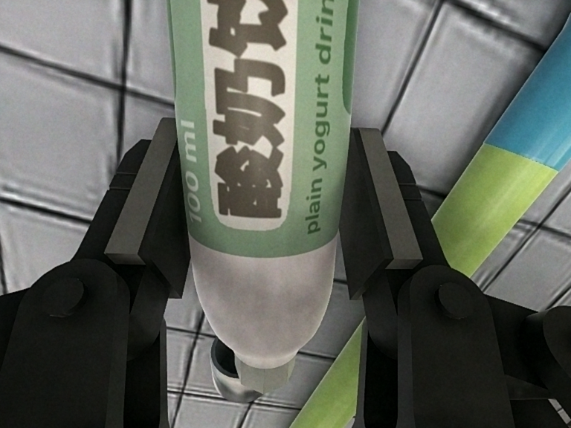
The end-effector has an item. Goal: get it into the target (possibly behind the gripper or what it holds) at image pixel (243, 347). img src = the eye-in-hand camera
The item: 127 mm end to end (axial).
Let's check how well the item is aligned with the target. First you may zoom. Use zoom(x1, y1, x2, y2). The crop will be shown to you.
zoom(110, 148, 390, 428)
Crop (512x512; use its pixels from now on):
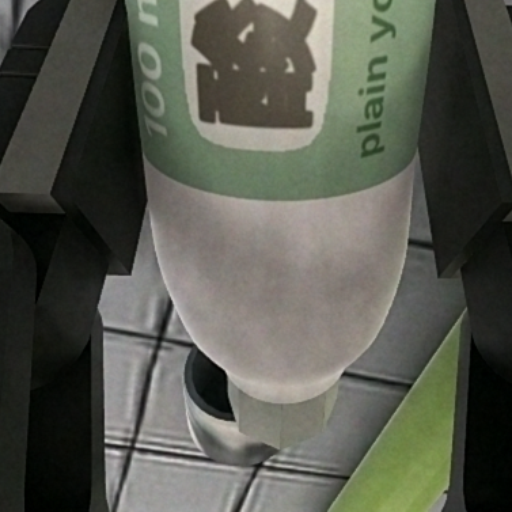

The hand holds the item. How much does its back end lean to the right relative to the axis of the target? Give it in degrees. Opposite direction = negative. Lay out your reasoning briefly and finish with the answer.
Leading end at [282, 395]
50 mm back along its center line: [286, 153]
If it were straight, that would be at [281, 166]
The difference has a component of 6.9 px to the right
At about 7.02 px/mm, that's 6.9 / 7.02 = 1.0 mm
Its back end leans asin(1.0 / 50) = 1° that way, so its leading end points to the left
=> 1

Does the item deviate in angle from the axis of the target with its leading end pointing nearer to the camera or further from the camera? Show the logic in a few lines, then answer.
If it were straight, the item would be seen about 34° from end-on
It's seen about 38° from end-on
Its back end leans 38 - 34 = 4° further from the camera, so its leading end points nearer to the camera
=> Nearer

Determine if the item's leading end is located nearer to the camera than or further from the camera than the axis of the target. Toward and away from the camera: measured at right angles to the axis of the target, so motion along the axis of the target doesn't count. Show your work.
Leading end at [282, 395], target at [244, 364]
Gap along the axis ≈ 5.9 mm
Pushed straight in, it lands at [283, 415]
Its miss has a component of 54.9 px nearer to the camera
Scale that way ≈ 4.65 px/mm
Offset = 54.9 / 4.65 = 11.8 mm
=> Nearer

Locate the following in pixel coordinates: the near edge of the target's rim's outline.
[244, 414]

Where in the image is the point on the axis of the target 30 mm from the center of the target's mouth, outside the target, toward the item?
[238, 254]

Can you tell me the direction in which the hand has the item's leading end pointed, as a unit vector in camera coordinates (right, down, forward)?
[-0.04, 0.92, 0.39]

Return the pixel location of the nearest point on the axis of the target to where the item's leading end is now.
[243, 345]
